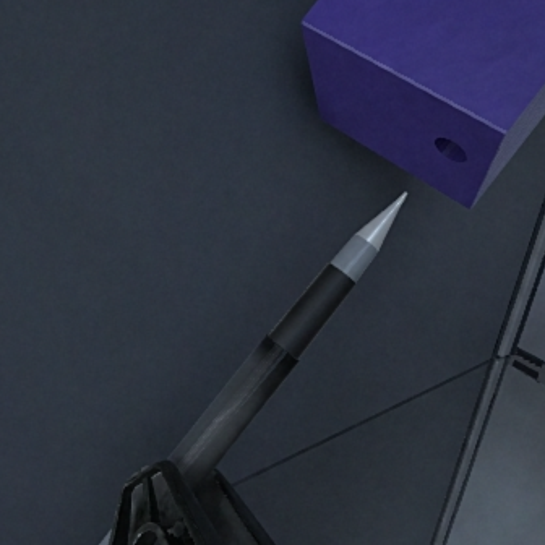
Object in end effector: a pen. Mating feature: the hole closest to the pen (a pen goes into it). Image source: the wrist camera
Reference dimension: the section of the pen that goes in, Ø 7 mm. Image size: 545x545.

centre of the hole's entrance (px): (450, 150)
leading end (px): (406, 192)
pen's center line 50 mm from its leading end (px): (272, 361)
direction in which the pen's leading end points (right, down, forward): [0.62, -0.78, -0.01]
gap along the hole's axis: 17.2 mm
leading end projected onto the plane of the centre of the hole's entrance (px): (451, 135)
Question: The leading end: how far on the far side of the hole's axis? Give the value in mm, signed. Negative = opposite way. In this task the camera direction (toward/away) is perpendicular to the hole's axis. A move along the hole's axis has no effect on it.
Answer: -6.4
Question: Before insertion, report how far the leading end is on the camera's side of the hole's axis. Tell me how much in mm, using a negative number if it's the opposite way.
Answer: 6.4
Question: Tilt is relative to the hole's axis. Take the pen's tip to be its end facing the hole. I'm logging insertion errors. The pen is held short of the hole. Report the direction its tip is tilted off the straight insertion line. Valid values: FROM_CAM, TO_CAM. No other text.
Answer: TO_CAM
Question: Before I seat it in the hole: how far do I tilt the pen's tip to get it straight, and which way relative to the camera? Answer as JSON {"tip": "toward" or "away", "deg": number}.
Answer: {"tip": "away", "deg": 2}
